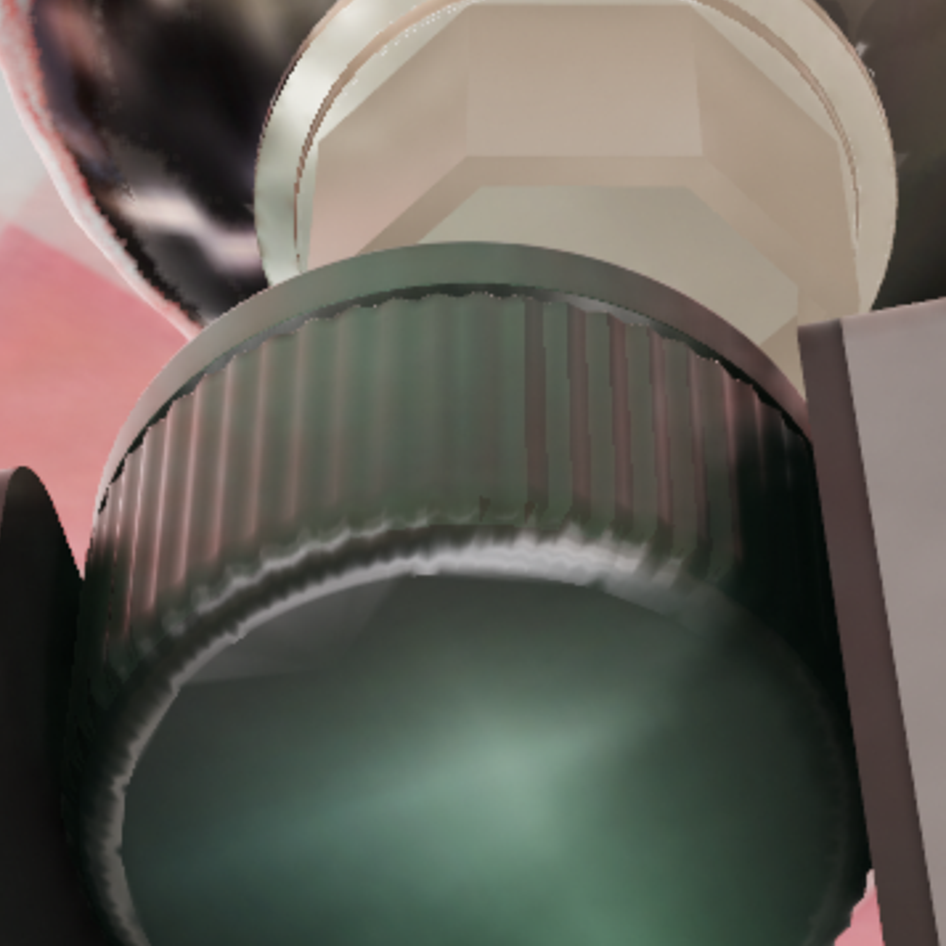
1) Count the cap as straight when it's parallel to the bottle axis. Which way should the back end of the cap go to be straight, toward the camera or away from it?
Toward the camera, by 2°.
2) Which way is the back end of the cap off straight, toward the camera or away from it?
Away from the camera, by 2°.
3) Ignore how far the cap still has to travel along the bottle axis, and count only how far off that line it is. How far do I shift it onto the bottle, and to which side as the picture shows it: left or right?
4.4 mm to the right
